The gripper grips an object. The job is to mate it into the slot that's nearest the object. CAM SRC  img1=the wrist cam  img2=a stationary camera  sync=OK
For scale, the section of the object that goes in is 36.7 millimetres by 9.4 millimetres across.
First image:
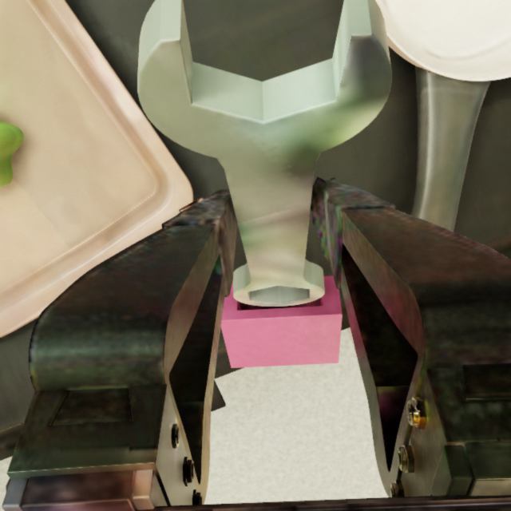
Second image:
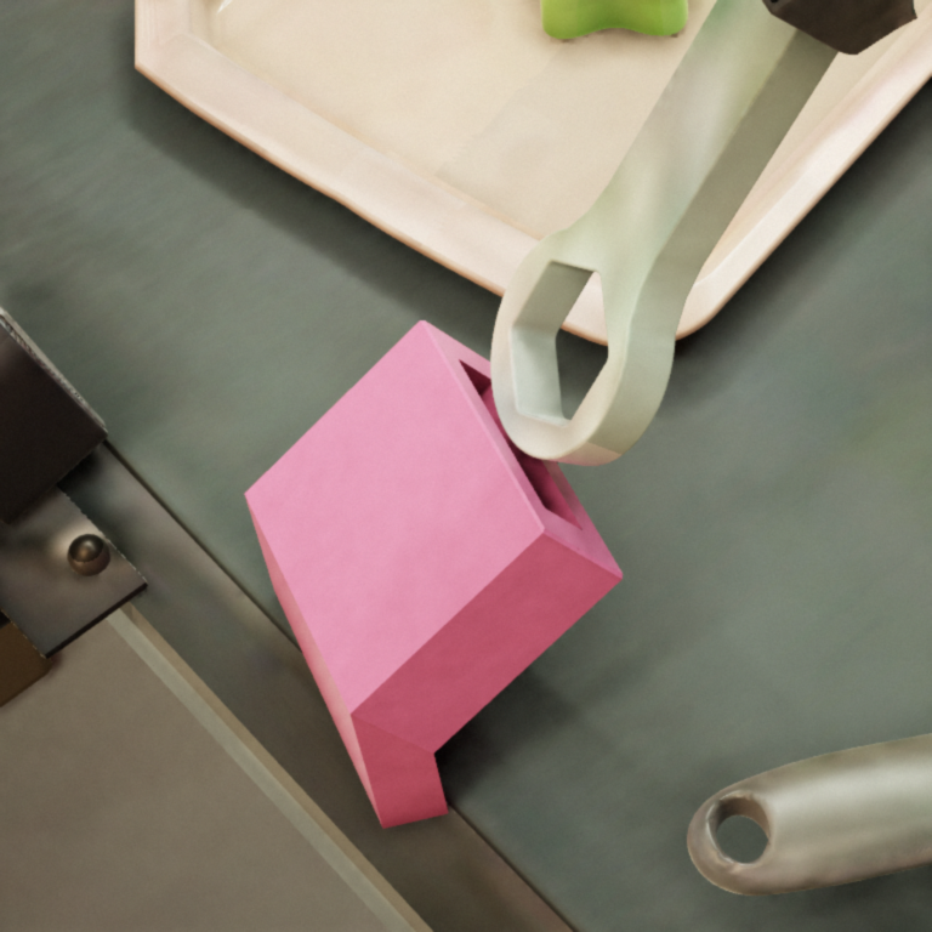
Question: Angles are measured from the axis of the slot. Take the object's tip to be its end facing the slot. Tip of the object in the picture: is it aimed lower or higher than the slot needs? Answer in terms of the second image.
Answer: lower
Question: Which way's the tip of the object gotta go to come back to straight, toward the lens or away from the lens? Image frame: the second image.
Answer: Toward
